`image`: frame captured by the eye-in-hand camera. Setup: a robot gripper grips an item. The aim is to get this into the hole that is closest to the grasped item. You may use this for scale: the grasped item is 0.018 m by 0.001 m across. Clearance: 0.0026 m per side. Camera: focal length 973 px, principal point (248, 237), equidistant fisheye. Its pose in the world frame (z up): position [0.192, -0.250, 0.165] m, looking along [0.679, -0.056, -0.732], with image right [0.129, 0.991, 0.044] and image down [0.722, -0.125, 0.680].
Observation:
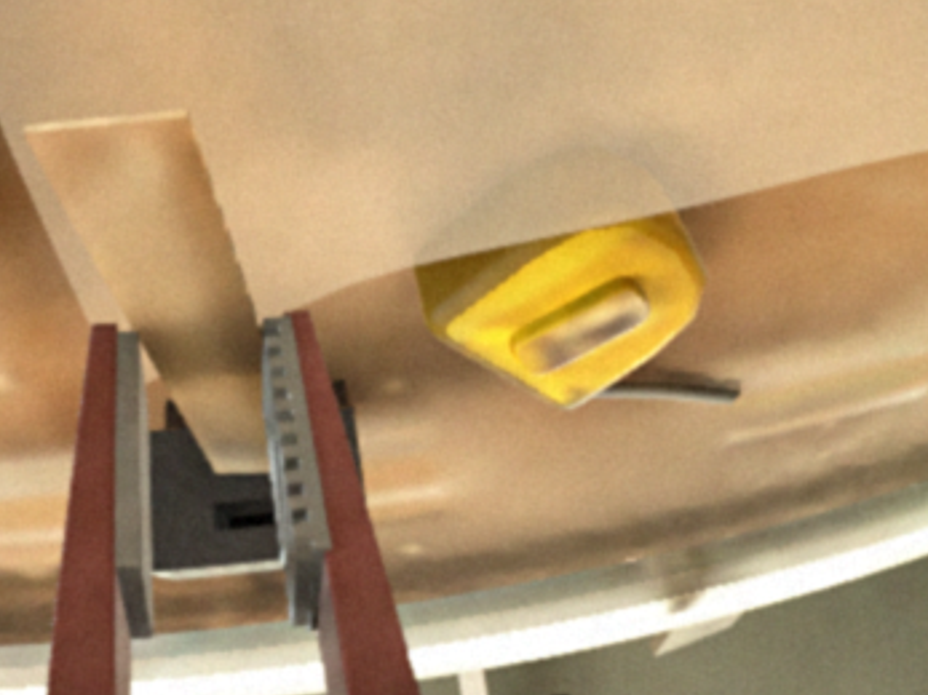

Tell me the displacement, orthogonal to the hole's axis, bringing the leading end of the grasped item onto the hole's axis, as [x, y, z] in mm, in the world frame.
[2.1, -2.1, 4.6]
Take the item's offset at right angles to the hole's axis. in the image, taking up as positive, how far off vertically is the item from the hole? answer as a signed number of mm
+5 mm
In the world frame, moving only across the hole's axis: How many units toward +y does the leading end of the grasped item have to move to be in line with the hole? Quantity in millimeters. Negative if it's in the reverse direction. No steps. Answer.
-2
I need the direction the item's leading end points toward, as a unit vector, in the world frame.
[0.97, 0.05, -0.22]
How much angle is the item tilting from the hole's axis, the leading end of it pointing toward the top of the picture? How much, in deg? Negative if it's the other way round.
-12
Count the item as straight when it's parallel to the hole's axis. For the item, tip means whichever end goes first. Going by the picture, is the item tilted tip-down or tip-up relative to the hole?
tip-down
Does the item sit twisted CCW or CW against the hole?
It sits twisted 7° CW.
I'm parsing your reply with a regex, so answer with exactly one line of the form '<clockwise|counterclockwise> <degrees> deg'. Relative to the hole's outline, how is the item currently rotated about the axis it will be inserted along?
clockwise 7 deg
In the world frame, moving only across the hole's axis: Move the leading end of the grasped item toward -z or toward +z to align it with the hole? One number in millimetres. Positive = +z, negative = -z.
5
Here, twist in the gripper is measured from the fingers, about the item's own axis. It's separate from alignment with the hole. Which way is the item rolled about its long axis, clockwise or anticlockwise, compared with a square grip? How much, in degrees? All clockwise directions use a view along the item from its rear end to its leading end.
7° clockwise
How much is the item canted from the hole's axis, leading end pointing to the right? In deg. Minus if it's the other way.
4
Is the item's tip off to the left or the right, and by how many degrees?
The right, 4°
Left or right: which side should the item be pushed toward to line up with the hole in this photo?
left
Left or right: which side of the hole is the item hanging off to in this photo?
right
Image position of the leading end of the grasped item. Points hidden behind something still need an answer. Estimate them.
(262, 469)
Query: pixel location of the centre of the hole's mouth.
(265, 511)
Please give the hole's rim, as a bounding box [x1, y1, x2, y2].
[212, 491, 319, 531]
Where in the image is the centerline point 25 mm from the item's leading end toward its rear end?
(239, 420)
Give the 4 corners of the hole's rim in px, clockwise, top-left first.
(212, 503), (316, 491), (319, 519), (215, 531)
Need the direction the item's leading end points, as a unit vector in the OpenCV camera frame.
[0.17, 0.55, 0.82]
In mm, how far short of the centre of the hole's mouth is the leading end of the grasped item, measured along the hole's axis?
Can't tell exactly from nearly end-on: about 15 to 38 mm. A look from the side would settle it.
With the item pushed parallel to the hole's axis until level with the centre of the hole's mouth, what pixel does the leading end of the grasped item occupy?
(272, 488)
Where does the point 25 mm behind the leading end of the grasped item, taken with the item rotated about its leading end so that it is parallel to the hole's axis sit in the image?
(250, 448)
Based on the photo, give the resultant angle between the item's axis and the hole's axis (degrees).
12
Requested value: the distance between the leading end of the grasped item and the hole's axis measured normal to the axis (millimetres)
5
